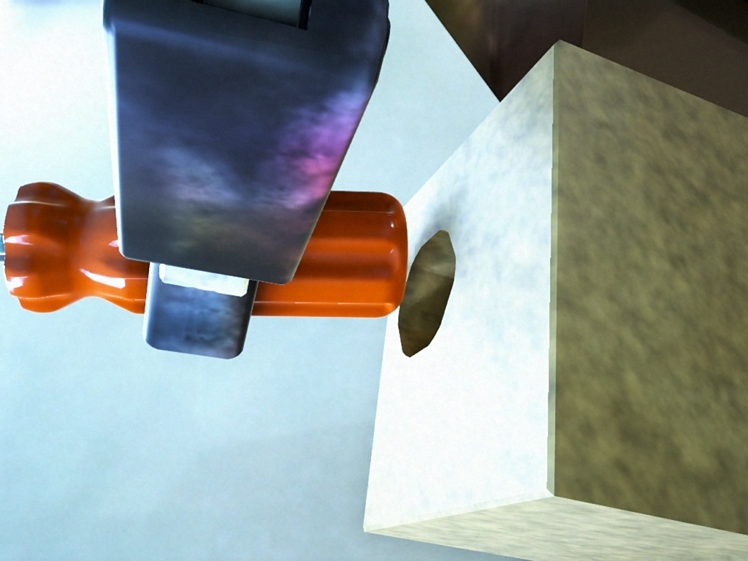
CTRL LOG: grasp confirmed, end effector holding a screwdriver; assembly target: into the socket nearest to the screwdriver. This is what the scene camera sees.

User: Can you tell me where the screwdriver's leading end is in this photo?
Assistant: (401, 255)
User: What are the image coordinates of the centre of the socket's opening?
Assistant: (424, 293)
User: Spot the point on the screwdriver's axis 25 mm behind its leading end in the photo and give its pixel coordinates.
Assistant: (295, 253)
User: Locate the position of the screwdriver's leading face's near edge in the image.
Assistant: (410, 259)
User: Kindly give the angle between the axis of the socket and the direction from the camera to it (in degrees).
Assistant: 69
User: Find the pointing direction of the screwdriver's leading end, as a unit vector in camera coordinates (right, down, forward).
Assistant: [0.99, 0.02, 0.11]
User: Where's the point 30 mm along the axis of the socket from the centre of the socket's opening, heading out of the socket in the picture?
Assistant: (301, 258)
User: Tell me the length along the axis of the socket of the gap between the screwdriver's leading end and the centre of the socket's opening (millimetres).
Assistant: 6.1
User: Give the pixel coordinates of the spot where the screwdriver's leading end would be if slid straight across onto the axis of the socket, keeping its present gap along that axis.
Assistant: (400, 286)
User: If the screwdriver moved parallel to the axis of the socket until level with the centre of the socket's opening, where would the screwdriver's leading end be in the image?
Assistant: (424, 262)
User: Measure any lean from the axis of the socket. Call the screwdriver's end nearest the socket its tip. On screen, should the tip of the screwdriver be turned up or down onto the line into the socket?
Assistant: down
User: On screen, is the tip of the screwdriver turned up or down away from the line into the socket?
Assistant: up
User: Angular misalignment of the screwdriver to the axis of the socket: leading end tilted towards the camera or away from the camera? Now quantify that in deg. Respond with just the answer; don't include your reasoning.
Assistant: 10° towards
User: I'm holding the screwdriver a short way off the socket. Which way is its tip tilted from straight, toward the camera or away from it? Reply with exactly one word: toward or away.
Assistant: toward
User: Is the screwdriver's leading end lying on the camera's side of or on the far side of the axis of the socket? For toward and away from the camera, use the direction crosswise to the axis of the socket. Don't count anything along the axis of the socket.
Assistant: far side
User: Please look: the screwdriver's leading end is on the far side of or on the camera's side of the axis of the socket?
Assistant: far side
